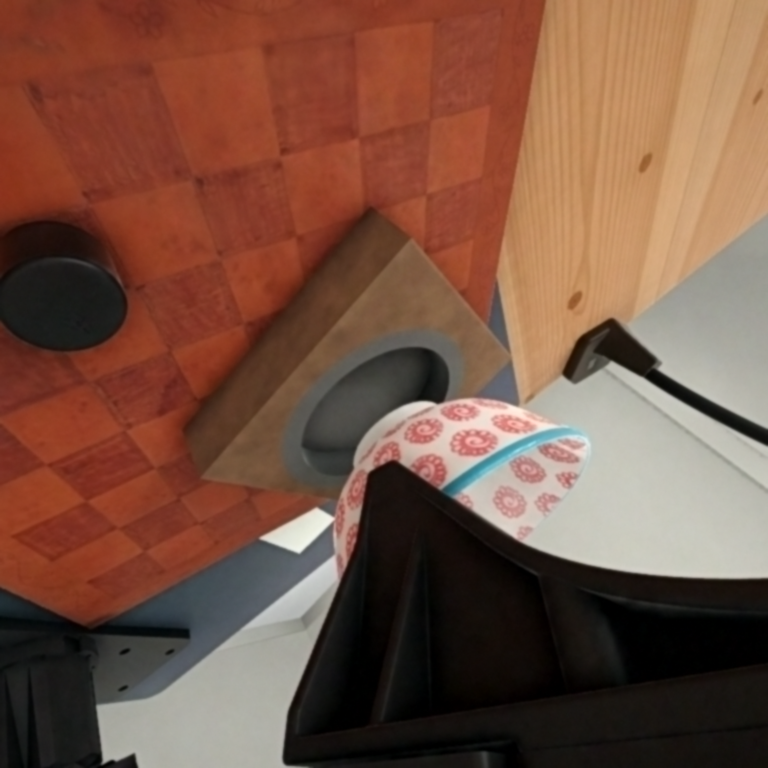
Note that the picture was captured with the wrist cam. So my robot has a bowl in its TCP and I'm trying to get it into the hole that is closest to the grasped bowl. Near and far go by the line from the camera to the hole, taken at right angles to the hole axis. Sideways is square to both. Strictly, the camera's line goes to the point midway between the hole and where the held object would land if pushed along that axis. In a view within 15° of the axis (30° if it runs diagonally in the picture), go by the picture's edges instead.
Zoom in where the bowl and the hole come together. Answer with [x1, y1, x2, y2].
[220, 230, 530, 540]
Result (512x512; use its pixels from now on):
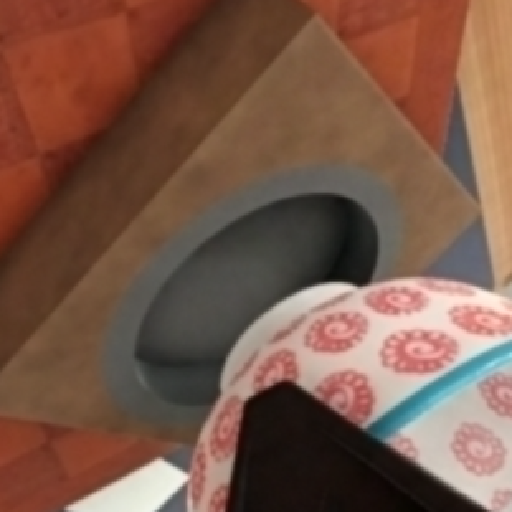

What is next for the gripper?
Shift the bowl 1.4 mm to the near side. Then push it straight in.

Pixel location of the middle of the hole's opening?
(265, 308)

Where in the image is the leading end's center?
(295, 346)

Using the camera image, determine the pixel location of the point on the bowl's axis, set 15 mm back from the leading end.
(324, 384)

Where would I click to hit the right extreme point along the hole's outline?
(375, 223)

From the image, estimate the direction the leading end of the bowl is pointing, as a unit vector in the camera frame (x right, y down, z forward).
[-0.51, -0.63, 0.59]

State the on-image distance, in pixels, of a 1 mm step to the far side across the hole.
1.8

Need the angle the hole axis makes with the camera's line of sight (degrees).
57

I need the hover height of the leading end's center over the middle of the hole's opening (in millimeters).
15.9

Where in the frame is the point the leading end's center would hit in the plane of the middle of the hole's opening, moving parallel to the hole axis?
(267, 310)

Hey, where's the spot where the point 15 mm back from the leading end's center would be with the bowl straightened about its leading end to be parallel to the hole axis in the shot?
(324, 384)
